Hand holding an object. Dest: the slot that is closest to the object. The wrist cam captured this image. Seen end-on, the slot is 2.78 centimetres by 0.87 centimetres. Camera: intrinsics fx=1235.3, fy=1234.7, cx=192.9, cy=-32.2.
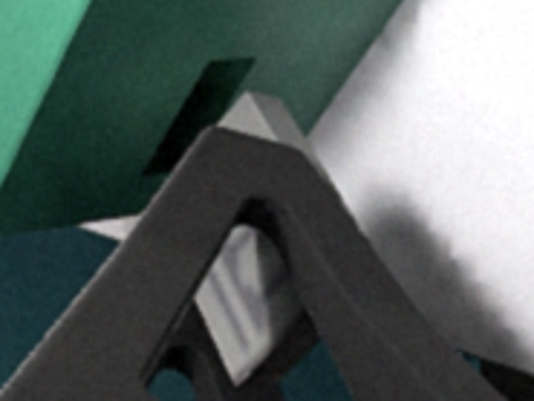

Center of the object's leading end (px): x=213, y=149
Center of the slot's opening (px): x=196, y=119
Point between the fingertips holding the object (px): x=217, y=210
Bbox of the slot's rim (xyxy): [139, 57, 257, 177]
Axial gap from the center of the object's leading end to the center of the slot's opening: 4.4 mm
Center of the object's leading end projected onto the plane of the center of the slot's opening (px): x=201, y=126
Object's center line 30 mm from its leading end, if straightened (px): x=302, y=324
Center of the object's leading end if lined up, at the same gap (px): x=208, y=142

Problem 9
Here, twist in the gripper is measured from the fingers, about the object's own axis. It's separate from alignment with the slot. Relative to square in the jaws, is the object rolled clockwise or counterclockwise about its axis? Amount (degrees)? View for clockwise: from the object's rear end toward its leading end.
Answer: Clockwise, 16°

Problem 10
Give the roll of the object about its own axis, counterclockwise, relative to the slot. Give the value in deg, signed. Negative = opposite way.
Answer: -16

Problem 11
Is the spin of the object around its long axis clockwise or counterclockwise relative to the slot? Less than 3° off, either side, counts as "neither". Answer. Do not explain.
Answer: Clockwise

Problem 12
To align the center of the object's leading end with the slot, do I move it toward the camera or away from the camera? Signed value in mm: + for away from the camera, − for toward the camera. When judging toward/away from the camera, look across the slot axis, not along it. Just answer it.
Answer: -2.8

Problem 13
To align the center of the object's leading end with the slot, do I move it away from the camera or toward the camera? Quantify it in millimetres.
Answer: Toward, 2.8 mm

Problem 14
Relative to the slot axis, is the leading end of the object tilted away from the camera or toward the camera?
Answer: Away

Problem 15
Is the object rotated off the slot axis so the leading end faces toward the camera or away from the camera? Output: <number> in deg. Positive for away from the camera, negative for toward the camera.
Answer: 6
